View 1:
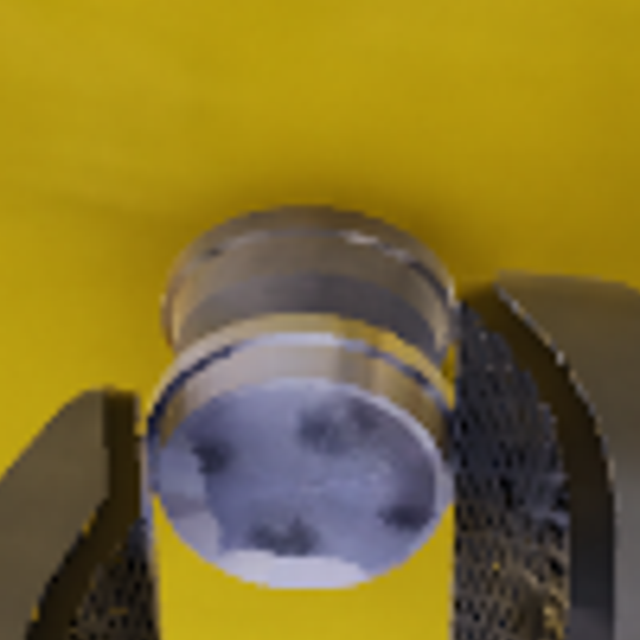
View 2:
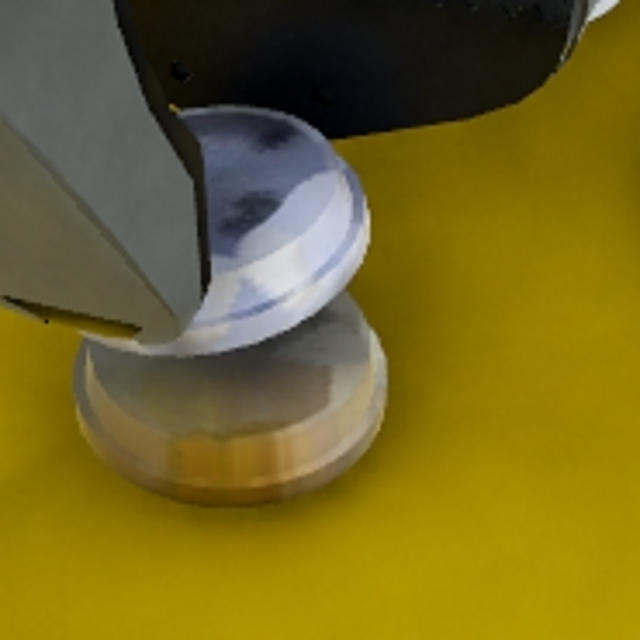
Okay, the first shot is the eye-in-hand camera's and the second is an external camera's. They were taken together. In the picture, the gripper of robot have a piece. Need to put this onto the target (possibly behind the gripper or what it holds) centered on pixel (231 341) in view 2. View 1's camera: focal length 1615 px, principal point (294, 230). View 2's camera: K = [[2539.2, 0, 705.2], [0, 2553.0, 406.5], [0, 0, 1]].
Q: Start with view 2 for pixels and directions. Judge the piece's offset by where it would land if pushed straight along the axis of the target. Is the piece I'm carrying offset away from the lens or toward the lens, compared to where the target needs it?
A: It's offset away from the lens.
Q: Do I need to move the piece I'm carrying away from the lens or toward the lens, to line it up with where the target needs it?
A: I need to move it toward the lens.
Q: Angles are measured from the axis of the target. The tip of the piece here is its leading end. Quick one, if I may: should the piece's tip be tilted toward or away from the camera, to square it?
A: Away
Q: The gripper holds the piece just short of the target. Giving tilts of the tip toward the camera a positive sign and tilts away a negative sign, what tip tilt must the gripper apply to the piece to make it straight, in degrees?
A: -6°
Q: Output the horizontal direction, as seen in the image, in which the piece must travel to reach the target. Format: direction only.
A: right
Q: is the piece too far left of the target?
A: yes
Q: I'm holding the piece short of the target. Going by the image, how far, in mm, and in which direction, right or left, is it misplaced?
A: 1.5 mm, left
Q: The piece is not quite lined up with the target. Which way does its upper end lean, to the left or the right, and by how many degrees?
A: To the left, 11°
